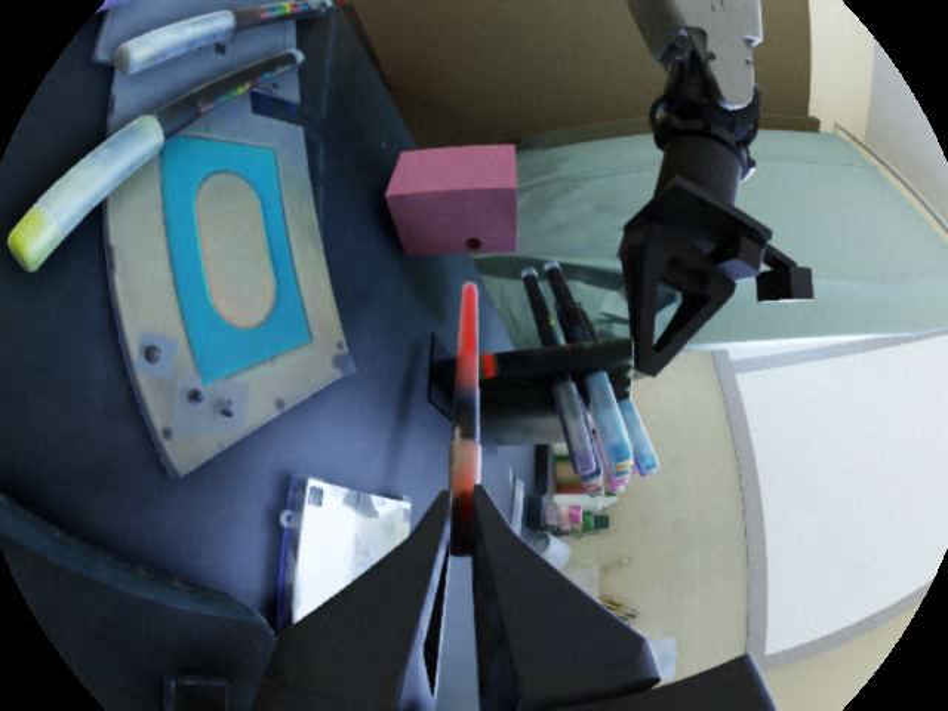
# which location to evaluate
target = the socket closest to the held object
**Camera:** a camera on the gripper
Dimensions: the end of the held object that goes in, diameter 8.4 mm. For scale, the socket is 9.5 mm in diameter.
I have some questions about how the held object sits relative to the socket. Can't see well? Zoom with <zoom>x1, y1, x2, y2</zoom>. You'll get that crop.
<zoom>400, 200, 550, 350</zoom>
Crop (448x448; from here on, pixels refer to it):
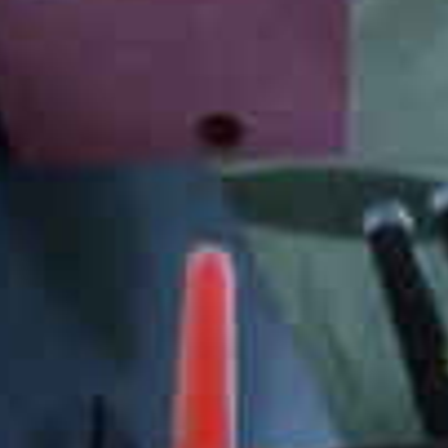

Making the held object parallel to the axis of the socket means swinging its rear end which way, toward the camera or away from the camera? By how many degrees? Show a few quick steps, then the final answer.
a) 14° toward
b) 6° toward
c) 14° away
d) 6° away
If it were straight, the held object would be seen about 52° from end-on
It's seen about 38° from end-on
Its rear end leans 52 - 38 = 14° toward the camera, so its leading end points away from the camera
Answer: c

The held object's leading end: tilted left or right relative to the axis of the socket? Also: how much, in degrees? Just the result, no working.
Left, 1°

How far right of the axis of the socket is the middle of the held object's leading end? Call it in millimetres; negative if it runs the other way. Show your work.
Leading end at (209,257), socket at (219,131)
Gap along the axis ≈ 32.5 mm
Pushed straight in, it lands at (218,124)
Its miss has a component of 1.5 px left
Scale that way ≈ 5.21 px/mm
Offset = 1.5 / 5.21 = 0.3 mm
Answer: -0.3

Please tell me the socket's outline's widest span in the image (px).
49 px

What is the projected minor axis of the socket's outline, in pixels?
33 px

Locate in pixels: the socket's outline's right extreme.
(244,133)

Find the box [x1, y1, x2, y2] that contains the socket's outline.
[195, 114, 244, 147]

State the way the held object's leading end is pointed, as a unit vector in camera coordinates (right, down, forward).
[0.01, -0.76, 0.65]

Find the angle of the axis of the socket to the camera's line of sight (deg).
46°

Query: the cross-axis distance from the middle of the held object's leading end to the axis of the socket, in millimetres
1.9 mm
